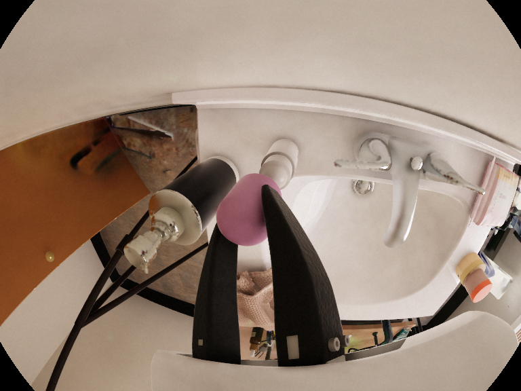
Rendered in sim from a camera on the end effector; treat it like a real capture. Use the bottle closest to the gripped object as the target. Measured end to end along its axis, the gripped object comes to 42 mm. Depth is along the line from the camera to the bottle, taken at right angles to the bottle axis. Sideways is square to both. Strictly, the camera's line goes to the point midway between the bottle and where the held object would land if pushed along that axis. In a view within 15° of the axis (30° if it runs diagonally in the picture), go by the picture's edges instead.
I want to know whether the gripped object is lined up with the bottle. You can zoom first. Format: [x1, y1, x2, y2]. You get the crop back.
[210, 140, 310, 240]
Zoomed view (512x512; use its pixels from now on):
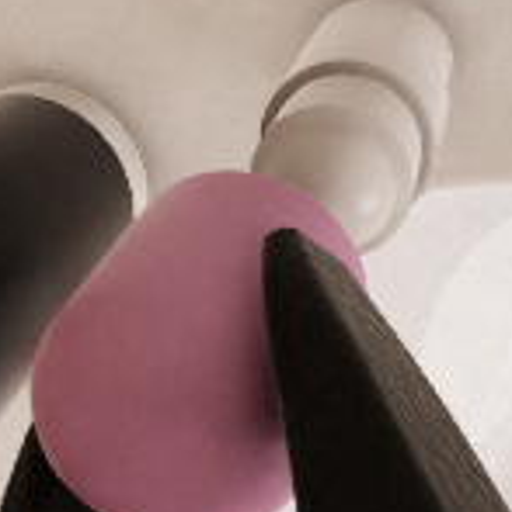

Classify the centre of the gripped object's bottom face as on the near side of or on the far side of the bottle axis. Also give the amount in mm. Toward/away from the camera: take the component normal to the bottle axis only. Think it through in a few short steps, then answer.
Leading end at (243,285), bottle at (321,206)
Gap along the axis ≈ 34.0 mm
Pushed straight on, it lands at (285,203)
Its miss has a component of 12.9 px to the far side
Scale that way ≈ 5.27 px/mm
Offset = 12.9 / 5.27 = 2.4 mm
Answer: 2.4 mm to the far side

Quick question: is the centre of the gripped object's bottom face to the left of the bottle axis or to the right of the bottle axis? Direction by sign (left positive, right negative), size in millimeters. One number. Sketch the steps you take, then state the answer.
Leading end at (243,285), bottle at (321,206)
Gap along the axis ≈ 34.0 mm
Pushed straight on, it lands at (285,203)
Its miss has a component of 32.8 px left
Scale that way ≈ 5.75 px/mm
Offset = 32.8 / 5.75 = 5.7 mm
Answer: +5.7

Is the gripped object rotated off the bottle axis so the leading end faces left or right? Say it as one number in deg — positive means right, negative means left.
+1

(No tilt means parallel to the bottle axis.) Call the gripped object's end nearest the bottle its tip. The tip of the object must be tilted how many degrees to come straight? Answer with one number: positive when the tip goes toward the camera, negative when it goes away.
-5°

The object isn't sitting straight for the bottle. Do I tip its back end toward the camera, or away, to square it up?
Toward
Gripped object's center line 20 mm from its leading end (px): (202,358)
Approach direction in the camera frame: [0.20, -0.42, 0.88]
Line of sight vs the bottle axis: 23°
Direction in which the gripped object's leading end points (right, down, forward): [0.25, -0.47, 0.84]
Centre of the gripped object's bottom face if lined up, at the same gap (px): (285,288)
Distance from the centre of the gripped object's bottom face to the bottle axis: 6.2 mm
